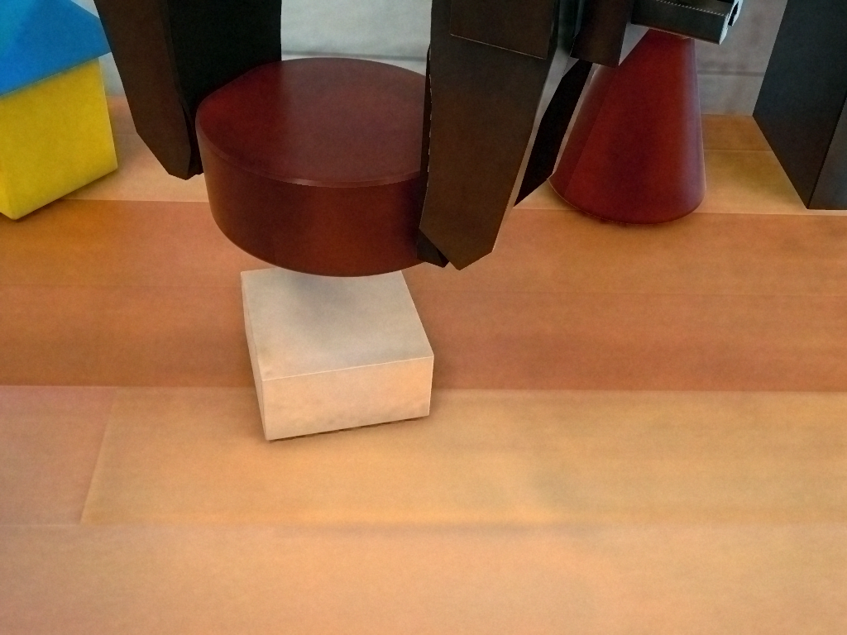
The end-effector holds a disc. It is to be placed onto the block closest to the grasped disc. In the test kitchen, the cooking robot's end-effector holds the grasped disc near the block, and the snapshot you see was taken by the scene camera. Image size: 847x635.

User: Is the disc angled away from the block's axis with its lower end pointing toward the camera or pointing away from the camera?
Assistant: Toward

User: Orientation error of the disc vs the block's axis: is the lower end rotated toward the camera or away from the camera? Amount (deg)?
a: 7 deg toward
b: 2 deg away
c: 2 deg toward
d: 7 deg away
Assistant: c

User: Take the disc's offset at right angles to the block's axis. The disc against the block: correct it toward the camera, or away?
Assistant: away

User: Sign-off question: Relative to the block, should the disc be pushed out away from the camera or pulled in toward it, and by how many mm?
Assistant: Out away from the camera, 4.5 mm

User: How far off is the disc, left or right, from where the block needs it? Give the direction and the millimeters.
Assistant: 1.5 mm right

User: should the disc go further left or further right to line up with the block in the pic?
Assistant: further left

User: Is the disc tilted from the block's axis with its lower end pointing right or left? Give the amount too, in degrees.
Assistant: Left, 1 deg
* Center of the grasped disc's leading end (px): (342, 204)
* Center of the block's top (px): (333, 311)
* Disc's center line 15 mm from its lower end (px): (343, 117)
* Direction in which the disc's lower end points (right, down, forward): [-0.07, 0.78, 0.62]

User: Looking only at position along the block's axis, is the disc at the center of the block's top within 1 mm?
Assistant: No
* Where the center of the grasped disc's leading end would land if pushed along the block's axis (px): (341, 328)
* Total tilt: 2 deg
